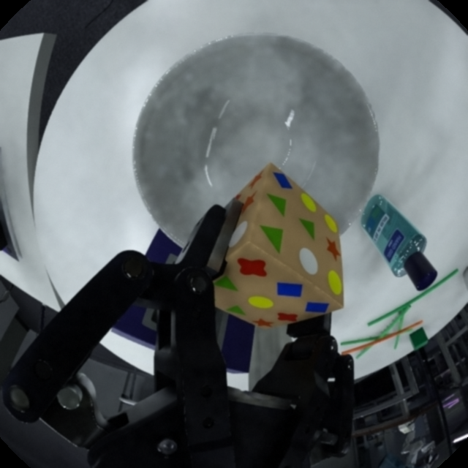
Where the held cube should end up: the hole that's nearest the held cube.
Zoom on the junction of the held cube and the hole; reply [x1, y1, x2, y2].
[100, 190, 340, 430]
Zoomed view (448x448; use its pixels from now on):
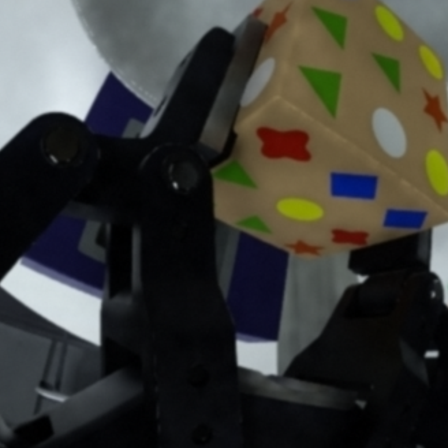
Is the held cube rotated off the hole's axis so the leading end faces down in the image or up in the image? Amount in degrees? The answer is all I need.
Up, 3°
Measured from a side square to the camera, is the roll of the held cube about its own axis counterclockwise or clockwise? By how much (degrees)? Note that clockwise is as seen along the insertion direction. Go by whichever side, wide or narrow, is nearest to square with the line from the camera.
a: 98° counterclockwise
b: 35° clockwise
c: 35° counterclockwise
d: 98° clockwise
c
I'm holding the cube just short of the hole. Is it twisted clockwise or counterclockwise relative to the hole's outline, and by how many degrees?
Clockwise, 4 degrees.
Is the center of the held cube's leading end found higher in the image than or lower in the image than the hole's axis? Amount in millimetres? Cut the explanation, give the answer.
0 mm
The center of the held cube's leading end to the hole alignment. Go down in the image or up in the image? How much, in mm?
0 mm
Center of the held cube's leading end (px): [258, 154]
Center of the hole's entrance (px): [174, 210]
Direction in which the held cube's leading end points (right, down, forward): [-0.54, 0.48, 0.70]
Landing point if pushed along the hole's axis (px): [175, 210]
